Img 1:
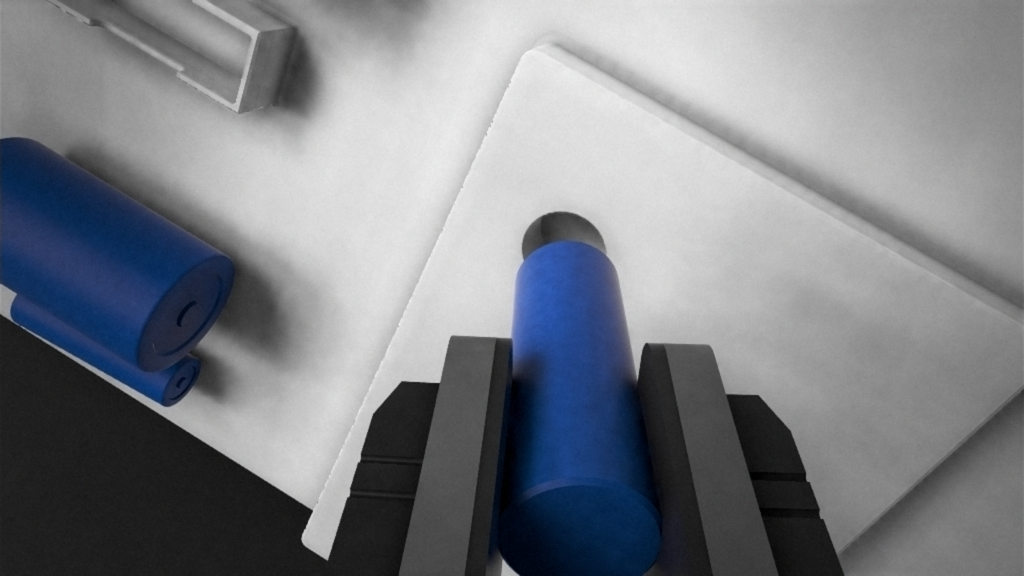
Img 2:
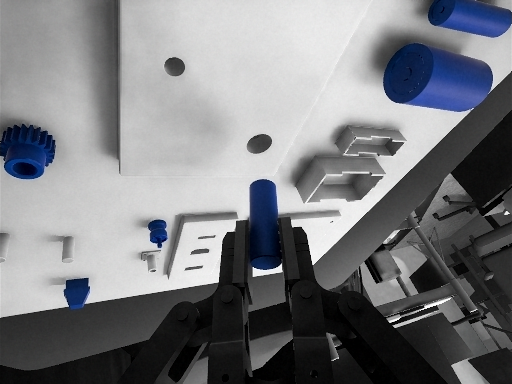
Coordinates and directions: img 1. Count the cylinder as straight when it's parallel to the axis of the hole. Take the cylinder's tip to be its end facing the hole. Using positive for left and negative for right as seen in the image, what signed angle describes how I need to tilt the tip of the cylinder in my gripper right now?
-15.0°
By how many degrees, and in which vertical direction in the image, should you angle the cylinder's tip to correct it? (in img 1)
5.2° down
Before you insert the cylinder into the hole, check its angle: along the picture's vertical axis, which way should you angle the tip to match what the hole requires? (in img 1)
Down
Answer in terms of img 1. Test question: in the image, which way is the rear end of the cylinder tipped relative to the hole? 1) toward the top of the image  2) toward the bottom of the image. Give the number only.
2
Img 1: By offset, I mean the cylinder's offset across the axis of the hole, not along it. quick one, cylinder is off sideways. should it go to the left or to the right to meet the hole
to the left
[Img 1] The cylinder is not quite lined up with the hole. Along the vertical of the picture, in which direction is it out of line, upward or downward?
Upward
